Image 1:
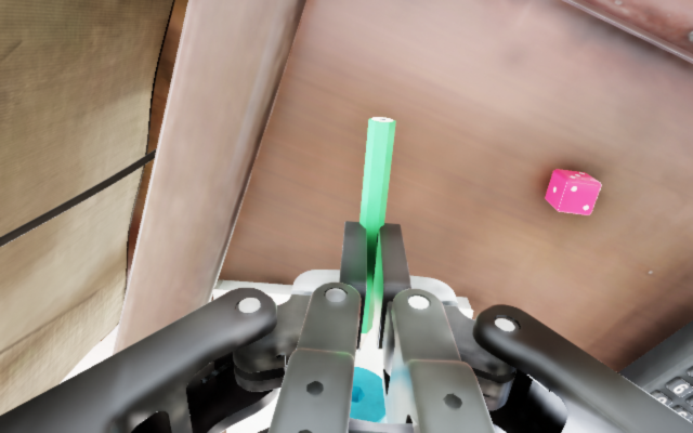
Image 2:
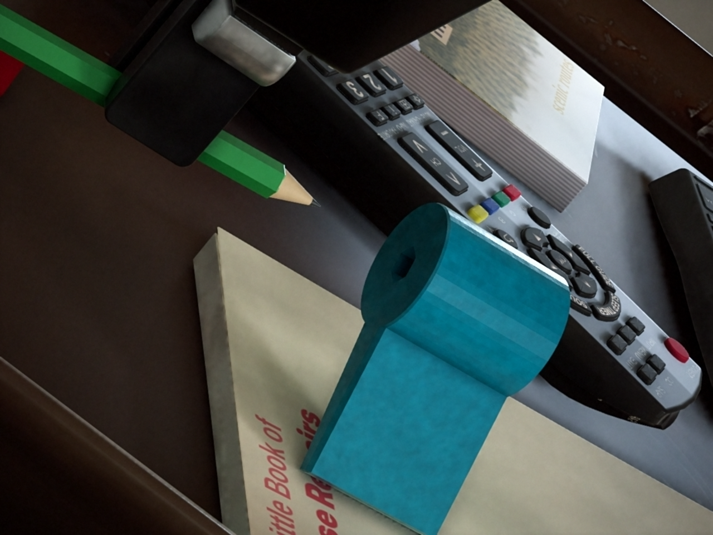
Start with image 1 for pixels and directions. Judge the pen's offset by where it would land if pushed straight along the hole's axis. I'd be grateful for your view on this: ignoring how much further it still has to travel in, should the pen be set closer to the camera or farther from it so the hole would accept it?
farther
